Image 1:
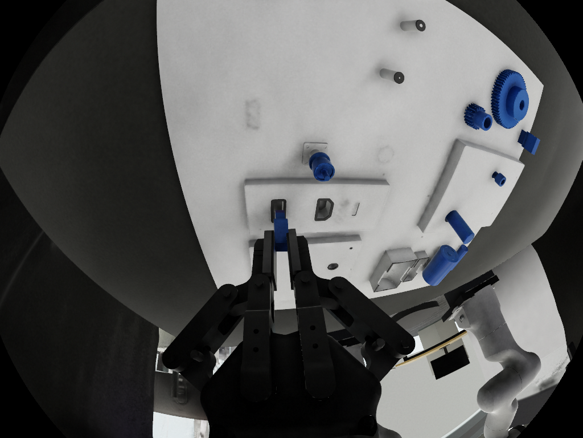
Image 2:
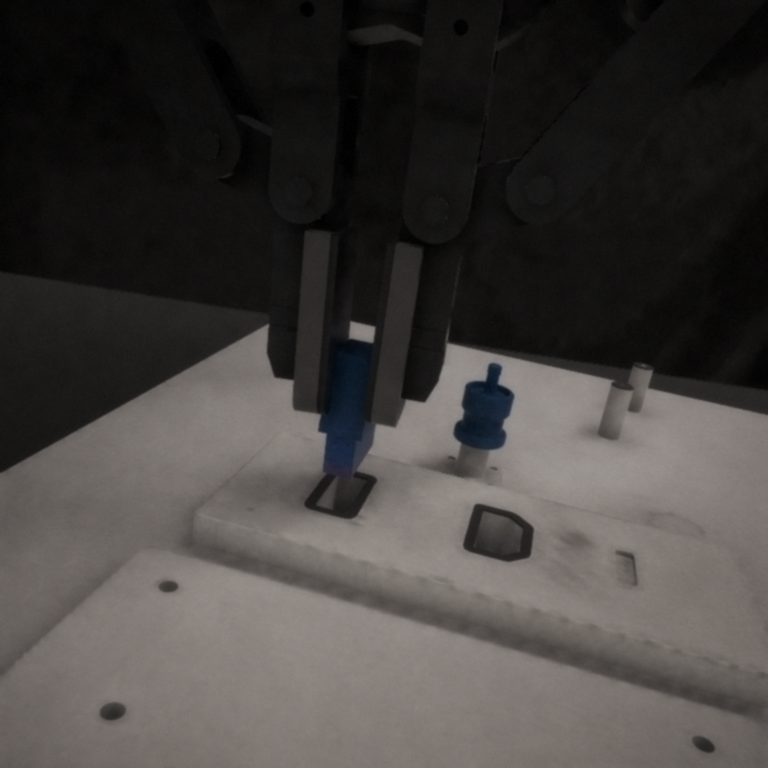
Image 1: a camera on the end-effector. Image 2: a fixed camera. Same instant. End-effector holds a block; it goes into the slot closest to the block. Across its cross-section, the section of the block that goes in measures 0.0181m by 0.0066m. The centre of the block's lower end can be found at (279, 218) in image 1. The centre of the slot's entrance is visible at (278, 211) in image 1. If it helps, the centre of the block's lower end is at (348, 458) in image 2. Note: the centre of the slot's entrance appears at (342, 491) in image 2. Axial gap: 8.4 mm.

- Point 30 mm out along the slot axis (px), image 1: (281, 239)
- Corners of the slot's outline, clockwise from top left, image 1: (273, 201), (283, 201), (283, 220), (273, 221)
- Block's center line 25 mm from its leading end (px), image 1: (281, 245)
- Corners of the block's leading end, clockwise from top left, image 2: (346, 438), (372, 445), (350, 479), (322, 472)
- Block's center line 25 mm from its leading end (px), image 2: (362, 356)
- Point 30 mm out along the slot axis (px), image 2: (362, 369)
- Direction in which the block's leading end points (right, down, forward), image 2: [-0.13, 0.91, 0.38]
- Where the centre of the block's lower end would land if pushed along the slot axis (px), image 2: (343, 491)
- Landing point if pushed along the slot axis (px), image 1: (278, 211)
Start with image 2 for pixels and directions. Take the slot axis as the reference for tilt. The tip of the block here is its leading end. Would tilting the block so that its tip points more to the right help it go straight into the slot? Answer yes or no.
no
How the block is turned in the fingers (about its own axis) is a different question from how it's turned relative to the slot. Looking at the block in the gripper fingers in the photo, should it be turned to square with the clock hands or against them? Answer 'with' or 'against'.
against
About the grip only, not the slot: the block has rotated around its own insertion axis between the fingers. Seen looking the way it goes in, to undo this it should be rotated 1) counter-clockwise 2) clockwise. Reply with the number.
1
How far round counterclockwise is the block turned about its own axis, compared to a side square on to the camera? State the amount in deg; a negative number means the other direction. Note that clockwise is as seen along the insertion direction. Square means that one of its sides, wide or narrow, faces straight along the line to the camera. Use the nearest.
-13.6
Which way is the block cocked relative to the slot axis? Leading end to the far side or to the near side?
Far side
